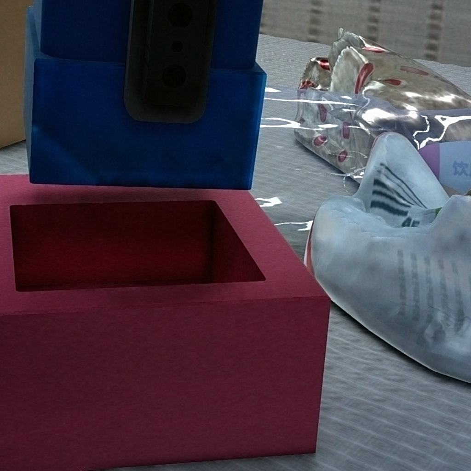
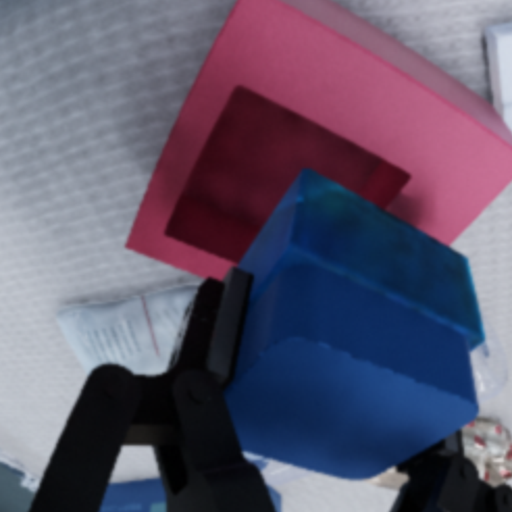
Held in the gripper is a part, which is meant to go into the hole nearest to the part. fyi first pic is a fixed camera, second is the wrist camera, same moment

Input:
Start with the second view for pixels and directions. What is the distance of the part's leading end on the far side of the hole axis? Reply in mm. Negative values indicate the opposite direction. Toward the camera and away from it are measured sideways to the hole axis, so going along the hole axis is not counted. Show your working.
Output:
The second view: leading end at (338,276), hole at (280,204)
The first view: leading end at (130,147), hole at (128,240)
Let g be the gap along the axis, d the offset away from the second view's camera, and s the offset to the right in the second view
s ≈ 20.1 mm
In the second view it looks 23.7 mm out along the axis: 0.58 g + 0.81 d - 0.08 s = 23.7
In the first view it looks 29.2 mm out along the axis: 0.93 g + 0.23 d + 0.29 s = 29.2
Solving: g = 21.1 mm, d = 16.1 mm
Answer: 16.1
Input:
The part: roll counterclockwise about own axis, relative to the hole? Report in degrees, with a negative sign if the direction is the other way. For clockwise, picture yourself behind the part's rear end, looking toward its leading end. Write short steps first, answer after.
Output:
Across its leading end, its midline runs from (255,237) to (411,311)
Matched to the hole, that would run from (255,237) to (412,311)
So it's rolled about 0°
Answer: 0
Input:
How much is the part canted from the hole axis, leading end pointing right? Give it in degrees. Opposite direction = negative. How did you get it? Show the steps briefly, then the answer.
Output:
Leading end at (338,276)
50 mm back along its center line: (333,401)
If it were straight, that would be at (349,400)
The difference has a component of 15.7 px left
At about 3.56 px/mm, that's 15.7 / 3.56 = 4.4 mm
Its rear end leans asin(4.4 / 50) = 5° that way, so its leading end points right
Answer: 5
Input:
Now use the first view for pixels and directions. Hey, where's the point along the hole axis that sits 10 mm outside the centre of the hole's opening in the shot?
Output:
(129,208)
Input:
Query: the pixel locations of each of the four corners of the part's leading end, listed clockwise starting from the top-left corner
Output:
(22,110), (209,119), (252,190), (29,183)
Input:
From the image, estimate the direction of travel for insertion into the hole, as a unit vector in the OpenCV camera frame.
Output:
[-0.06, 0.93, 0.36]
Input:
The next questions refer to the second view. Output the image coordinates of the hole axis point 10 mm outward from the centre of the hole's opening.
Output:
(279,221)
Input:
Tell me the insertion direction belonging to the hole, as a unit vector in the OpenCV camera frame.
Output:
[-0.10, -0.70, 0.70]
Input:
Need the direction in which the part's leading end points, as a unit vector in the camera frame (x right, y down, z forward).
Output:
[-0.01, -0.71, 0.71]
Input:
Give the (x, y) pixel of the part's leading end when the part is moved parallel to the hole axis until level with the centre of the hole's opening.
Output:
(335,237)
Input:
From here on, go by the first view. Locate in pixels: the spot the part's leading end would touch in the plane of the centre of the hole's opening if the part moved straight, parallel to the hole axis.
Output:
(129,210)
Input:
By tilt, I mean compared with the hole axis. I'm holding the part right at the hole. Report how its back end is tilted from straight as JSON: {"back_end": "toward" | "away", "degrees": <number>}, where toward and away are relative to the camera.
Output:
{"back_end": "toward", "degrees": 4}
